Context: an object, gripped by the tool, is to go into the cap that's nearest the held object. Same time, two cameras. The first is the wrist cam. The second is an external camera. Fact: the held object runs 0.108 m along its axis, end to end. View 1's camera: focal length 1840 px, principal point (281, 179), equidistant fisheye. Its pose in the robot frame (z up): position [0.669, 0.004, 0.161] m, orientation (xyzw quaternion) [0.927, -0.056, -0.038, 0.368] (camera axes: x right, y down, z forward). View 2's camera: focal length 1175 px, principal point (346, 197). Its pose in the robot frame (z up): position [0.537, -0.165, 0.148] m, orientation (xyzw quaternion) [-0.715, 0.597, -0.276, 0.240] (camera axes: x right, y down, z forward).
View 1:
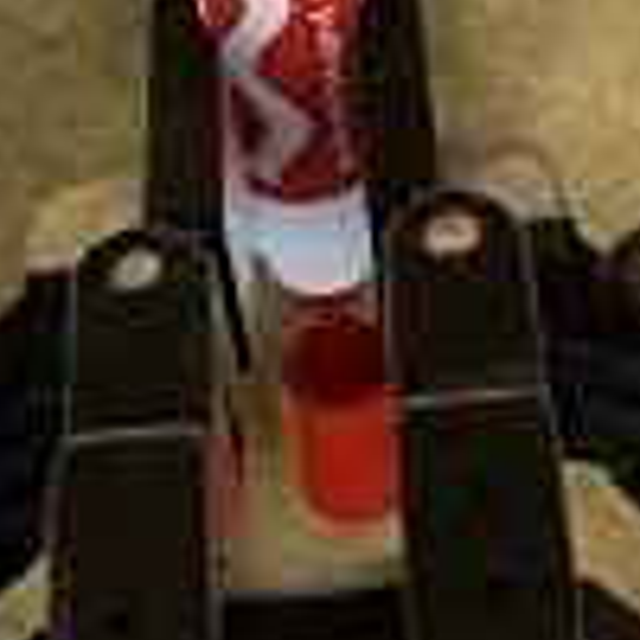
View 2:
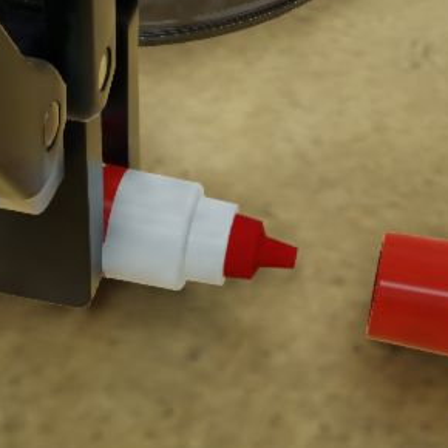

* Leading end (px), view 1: (332, 311)
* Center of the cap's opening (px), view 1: (343, 362)
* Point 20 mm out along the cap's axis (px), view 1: (324, 252)
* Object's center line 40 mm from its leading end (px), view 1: (292, 59)
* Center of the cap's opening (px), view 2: (375, 284)
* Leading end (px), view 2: (295, 258)
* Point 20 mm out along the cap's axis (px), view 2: (245, 260)
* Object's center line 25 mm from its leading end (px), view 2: (132, 225)
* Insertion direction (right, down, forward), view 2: [0.98, 0.18, -0.01]
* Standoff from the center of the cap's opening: 12.5 mm
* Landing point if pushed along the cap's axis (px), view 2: (377, 272)
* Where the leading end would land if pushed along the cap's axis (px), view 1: (343, 378)

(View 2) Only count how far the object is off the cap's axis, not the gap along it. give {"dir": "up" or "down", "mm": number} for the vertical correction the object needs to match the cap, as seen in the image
{"dir": "down", "mm": 1.7}

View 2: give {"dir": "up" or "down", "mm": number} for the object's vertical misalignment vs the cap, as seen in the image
{"dir": "up", "mm": 1.7}

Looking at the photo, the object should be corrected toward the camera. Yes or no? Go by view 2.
No

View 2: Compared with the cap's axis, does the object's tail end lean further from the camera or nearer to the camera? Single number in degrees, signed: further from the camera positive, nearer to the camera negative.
-1

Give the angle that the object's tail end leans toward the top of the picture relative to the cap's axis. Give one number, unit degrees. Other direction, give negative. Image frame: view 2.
1

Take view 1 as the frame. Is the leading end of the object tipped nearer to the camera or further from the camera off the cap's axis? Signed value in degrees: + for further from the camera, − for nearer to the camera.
1

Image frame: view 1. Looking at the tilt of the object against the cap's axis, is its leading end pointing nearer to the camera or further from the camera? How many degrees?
Further, 1 deg

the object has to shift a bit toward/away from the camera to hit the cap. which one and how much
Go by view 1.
away, 2.6 mm

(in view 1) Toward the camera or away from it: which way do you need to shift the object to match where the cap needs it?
Away
